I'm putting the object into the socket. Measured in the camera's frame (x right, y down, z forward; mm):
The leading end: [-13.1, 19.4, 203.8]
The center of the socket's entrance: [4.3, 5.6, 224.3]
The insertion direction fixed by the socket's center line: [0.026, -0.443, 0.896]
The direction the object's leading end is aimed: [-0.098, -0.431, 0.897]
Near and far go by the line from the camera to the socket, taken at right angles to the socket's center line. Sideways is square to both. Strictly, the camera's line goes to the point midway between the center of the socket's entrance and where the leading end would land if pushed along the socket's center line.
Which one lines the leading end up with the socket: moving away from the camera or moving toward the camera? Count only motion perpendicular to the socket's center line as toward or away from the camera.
Toward
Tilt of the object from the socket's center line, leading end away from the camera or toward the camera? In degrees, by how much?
Away, 1.2°
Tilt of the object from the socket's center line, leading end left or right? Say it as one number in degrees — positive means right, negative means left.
-7.0
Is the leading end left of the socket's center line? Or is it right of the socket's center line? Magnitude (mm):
Left, 16.4 mm
